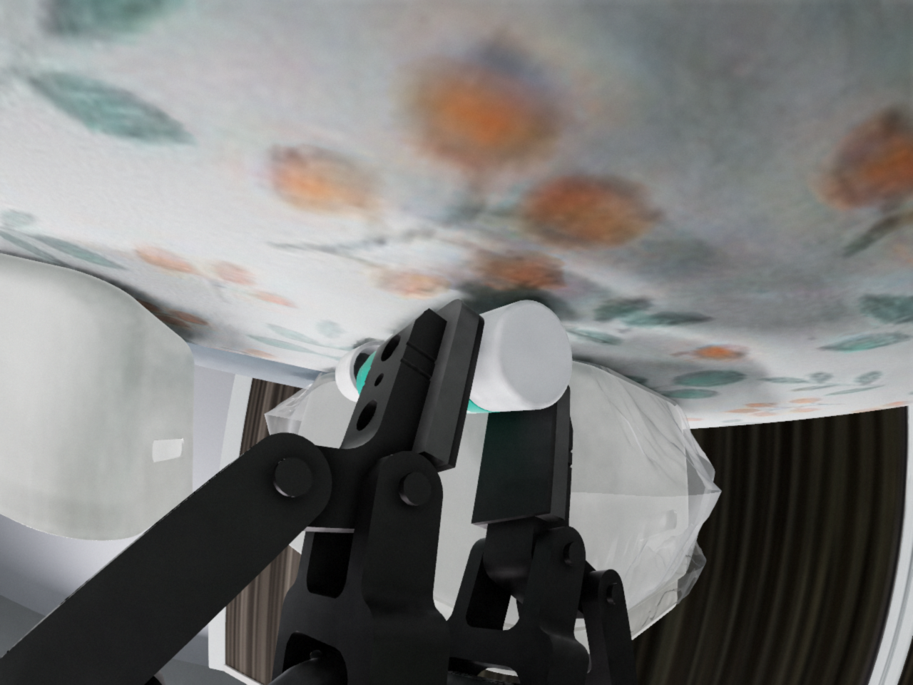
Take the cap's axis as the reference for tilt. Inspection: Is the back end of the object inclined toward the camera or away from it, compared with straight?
The back end is inclined 5° away from the camera.
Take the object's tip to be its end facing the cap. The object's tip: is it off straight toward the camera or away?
Toward, by 5°.
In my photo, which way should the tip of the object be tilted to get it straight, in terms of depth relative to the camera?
Away from the camera
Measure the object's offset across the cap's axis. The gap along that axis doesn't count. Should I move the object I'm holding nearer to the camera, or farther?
I should move it farther.
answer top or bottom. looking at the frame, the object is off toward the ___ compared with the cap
bottom
